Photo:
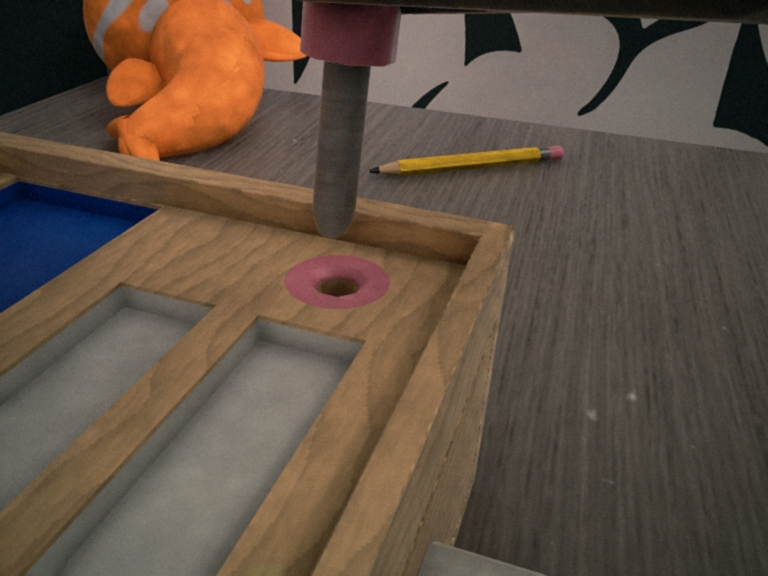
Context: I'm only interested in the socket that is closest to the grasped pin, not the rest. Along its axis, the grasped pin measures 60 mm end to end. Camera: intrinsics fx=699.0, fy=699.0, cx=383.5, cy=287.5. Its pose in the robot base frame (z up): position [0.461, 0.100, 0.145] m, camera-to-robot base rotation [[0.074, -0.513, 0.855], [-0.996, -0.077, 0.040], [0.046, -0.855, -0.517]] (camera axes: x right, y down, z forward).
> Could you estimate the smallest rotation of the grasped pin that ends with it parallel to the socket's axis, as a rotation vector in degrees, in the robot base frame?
[-4, -5, 0]

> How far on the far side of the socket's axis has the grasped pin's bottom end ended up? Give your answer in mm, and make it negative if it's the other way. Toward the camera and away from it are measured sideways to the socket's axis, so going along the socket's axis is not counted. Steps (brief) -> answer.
Bottom at [331, 233], socket at [337, 280]
Gap along the axis ≈ 14.7 mm
Pushed straight in, it lands at [331, 298]
Its miss has a component of 18.6 px towards the camera
Scale that way ≈ 2.54 px/mm
Offset = 18.6 / 2.54 = 7.3 mm
=> -7.3

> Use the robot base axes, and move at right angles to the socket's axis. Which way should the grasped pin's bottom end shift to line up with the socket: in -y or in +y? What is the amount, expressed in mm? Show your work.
Move right ≈ 1.2 mm, along [0.13, -0.99, 0.00]
Move away from the camera ≈ 7.3 mm, along [0.99, 0.13, 0.00]
y: 1.2 × -0.99 + 7.3 × 0.13 = -0.2 mm
=> -y, 0.2 mm

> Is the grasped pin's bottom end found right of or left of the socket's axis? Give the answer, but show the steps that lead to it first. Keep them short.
Bottom at [331, 233], socket at [337, 280]
Gap along the axis ≈ 14.7 mm
Pushed straight in, it lands at [331, 298]
Its miss has a component of 6.1 px left
Scale that way ≈ 4.9 px/mm
Offset = 6.1 / 4.9 = 1.2 mm
=> left

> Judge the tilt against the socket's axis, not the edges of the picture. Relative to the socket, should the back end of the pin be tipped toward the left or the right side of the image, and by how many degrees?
Toward the left side, 4 degrees

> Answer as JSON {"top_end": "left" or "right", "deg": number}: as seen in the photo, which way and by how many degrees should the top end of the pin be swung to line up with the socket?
{"top_end": "left", "deg": 4}

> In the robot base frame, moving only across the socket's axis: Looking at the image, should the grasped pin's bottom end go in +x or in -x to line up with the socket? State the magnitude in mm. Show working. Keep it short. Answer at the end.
Move right ≈ 1.2 mm, along [0.13, -0.99, 0.00]
Move away from the camera ≈ 7.3 mm, along [0.99, 0.13, 0.00]
x: 1.2 × 0.13 + 7.3 × 0.99 = 7.4 mm
=> +x, 7.4 mm

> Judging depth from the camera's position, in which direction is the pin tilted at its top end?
Away from the camera's position

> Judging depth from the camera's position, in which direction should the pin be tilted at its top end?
Toward the camera's position

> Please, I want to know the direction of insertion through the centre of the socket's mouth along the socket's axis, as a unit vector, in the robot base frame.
[0.00, 0.00, -1.00]

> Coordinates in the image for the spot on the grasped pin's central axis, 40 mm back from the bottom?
[352, 7]

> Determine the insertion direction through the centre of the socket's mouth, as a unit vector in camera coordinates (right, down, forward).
[-0.05, 0.86, 0.52]

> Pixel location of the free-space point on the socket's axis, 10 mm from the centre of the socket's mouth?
[338, 237]

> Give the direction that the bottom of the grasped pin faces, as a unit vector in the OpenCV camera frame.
[-0.12, 0.89, 0.43]
